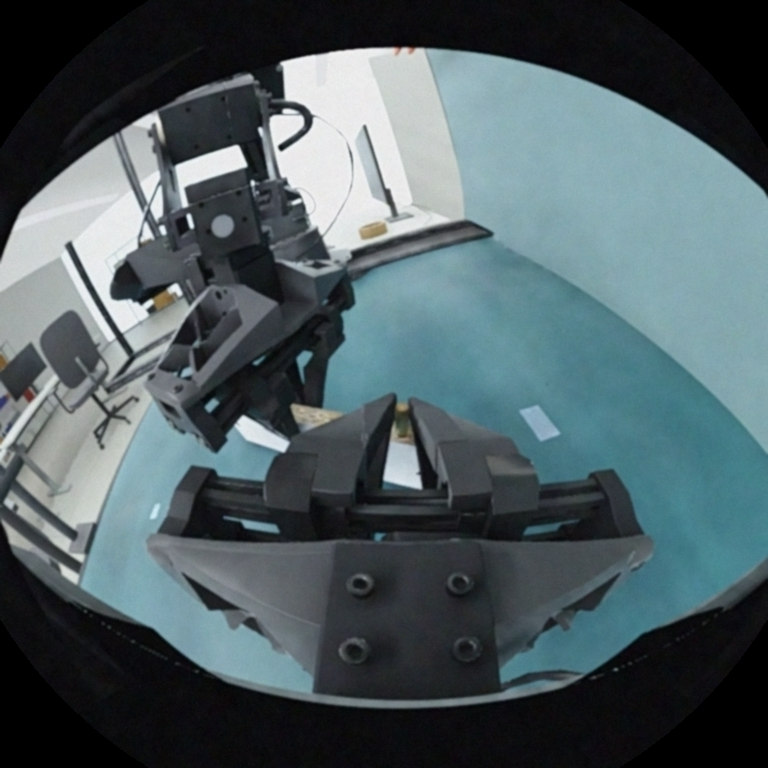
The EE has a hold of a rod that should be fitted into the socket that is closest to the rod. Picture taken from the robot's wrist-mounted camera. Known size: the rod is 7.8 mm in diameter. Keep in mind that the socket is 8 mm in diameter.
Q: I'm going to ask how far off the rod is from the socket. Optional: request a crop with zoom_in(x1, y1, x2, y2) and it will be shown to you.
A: zoom_in(360, 370, 460, 470)
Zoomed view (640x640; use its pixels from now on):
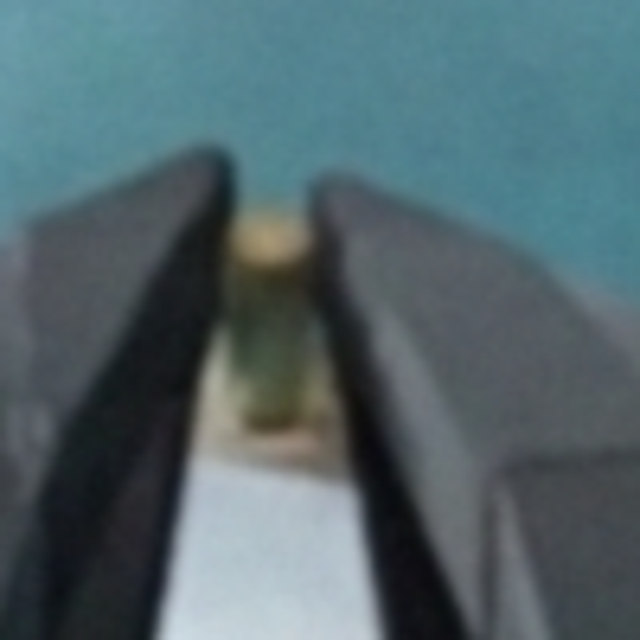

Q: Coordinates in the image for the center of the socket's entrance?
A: (277, 404)

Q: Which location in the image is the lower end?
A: (266, 390)

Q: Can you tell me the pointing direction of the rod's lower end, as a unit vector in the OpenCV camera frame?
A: [0.03, 0.63, 0.78]

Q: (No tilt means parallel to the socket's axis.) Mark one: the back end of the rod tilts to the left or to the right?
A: right

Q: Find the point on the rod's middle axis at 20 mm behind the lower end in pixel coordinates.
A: (270, 265)

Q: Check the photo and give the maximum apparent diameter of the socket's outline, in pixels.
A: 88 px

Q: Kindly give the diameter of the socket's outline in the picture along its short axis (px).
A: 65 px

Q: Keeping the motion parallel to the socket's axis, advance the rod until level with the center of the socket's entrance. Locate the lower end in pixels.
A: (276, 419)

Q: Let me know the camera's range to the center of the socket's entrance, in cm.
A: 18.3 cm

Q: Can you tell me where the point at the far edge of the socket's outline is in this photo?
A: (266, 373)

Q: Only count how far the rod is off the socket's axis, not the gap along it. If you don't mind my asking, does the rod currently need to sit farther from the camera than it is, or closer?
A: farther

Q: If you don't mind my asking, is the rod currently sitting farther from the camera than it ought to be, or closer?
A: closer

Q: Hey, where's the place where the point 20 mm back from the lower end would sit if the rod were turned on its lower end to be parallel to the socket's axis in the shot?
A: (210, 236)

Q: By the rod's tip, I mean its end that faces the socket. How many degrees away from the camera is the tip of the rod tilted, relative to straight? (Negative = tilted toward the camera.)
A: 14°

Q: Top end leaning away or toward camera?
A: toward
